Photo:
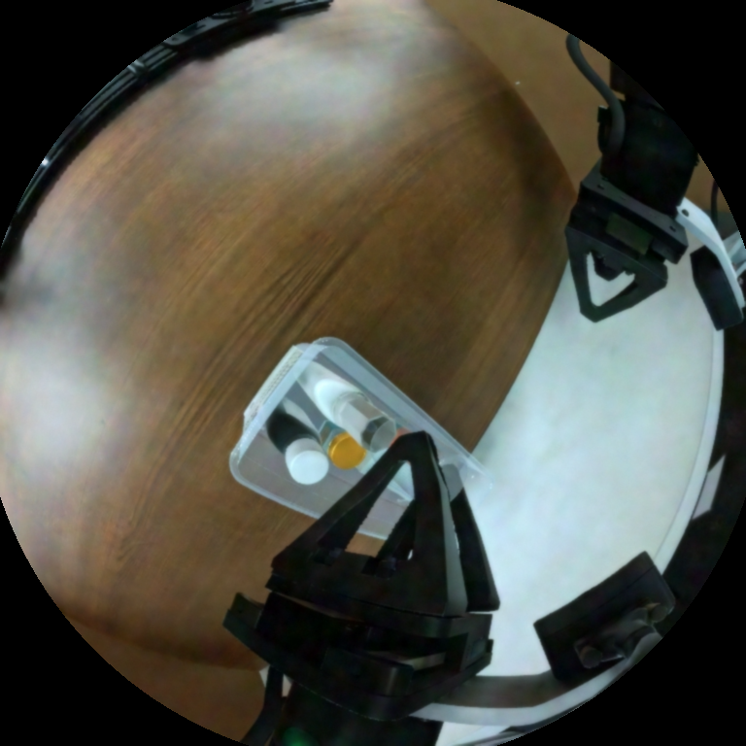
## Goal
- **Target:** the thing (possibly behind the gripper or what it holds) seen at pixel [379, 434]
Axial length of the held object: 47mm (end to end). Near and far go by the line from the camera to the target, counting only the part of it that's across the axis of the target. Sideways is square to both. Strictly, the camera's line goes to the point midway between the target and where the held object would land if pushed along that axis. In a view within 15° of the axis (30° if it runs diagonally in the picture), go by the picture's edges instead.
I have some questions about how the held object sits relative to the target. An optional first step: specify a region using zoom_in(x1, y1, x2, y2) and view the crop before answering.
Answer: zoom_in(330, 400, 430, 500)
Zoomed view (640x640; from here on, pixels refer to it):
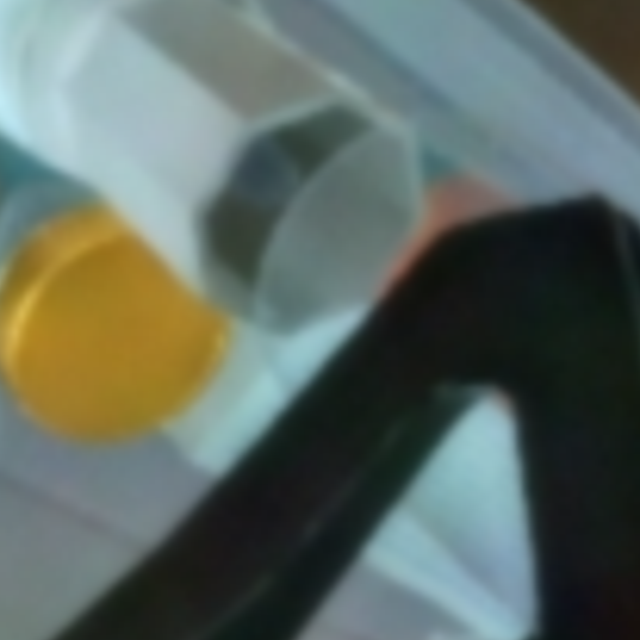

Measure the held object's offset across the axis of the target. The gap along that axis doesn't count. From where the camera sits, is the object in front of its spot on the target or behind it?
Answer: behind

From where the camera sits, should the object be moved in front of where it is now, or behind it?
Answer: in front

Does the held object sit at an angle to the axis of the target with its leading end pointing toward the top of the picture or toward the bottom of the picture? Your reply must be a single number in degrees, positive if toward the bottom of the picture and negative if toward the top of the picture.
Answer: -1
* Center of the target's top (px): (313, 216)
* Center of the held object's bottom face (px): (410, 270)
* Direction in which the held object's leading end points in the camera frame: [-0.44, -0.22, 0.87]
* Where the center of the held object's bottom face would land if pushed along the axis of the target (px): (346, 218)
